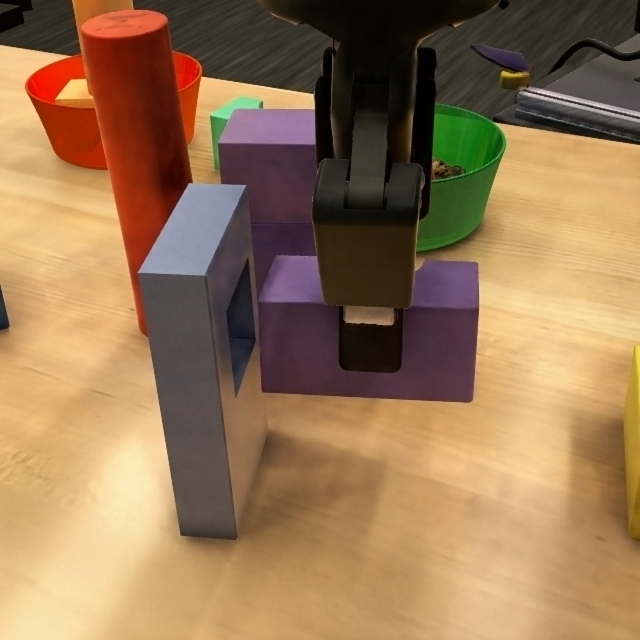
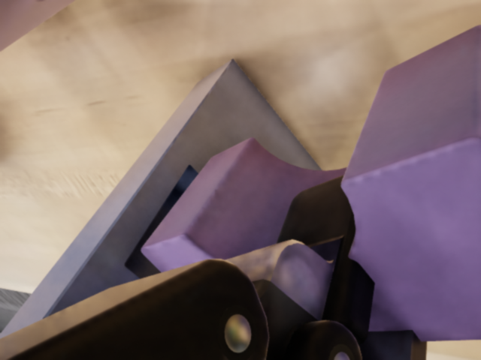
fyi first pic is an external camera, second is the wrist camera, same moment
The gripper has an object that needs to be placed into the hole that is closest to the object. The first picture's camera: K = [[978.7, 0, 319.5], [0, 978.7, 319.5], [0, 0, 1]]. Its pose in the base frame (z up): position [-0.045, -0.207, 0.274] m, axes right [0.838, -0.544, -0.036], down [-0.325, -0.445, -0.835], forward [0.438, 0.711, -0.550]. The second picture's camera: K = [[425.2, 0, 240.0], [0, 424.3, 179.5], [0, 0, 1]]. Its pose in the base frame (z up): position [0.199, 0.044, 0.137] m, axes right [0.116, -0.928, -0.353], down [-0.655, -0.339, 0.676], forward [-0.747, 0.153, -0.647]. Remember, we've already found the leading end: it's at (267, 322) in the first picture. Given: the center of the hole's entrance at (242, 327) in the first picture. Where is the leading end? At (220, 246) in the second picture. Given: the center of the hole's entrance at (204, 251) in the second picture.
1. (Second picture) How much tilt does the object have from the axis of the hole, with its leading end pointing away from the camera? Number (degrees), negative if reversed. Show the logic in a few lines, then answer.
Leading end at (220, 246)
50 mm back along its center line: (383, 202)
If it were straight, that would be at (385, 206)
The difference has a component of 0.7 px toward the camera
At about 2.17 px/mm, that's 0.7 / 2.17 = 0.3 mm
Its rear end leans asin(0.3 / 50) = 0° that way
=> 0
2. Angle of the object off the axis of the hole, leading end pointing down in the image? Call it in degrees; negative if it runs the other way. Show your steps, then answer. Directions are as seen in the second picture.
Leading end at (220, 246)
50 mm back along its center line: (383, 202)
If it were straight, that would be at (385, 206)
The difference has a component of 3.7 px up in the image
At about 5.0 px/mm, that's 3.7 / 5.0 = 0.7 mm
Its rear end leans asin(0.7 / 50) = 1° that way, so its leading end points down in the image
=> 1
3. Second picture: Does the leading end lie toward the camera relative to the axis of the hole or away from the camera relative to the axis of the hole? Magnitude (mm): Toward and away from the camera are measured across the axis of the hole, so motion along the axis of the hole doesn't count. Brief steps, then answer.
The second picture: leading end at (220, 246), hole at (204, 251)
The first picture: leading end at (267, 322), hole at (242, 327)
Let g be the gap along the axis, d the offset away from the second picture's camera, and s the offset downward in the second picture
s ≈ 0.0 mm
In the second picture it looks 4.6 mm out along the axis: 0.66 g + 0.75 d = 4.6
In the first picture it looks 9.3 mm out along the axis: 0.98 g - 0.02 d - 0.21 s = 9.3
Solving: g = 9.4 mm, d = -2.2 mm
=> toward, 2.2 mm
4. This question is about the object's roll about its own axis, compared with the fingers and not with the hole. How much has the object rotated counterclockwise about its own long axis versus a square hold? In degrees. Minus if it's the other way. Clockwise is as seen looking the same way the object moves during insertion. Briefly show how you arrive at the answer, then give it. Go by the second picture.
Across its leading end, its midline runs from (177, 198) to (259, 290)
Square in the fingers, that would run from (174, 203) to (261, 286)
So it's rolled about 5° clockwise
=> -5
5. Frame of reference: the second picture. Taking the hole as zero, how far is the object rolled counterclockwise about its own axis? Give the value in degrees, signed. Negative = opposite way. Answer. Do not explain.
-5
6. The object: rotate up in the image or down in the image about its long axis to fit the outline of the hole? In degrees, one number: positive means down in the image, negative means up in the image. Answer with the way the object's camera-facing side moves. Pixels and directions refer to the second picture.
5
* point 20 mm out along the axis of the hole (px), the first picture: (295, 329)
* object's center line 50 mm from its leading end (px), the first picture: (402, 328)
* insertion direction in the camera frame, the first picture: [-0.99, -0.05, 0.14]
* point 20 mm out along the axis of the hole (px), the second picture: (252, 239)
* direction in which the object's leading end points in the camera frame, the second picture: [-0.69, 0.28, 0.67]
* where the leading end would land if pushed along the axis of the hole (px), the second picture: (199, 252)
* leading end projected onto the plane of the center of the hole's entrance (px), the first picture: (242, 321)
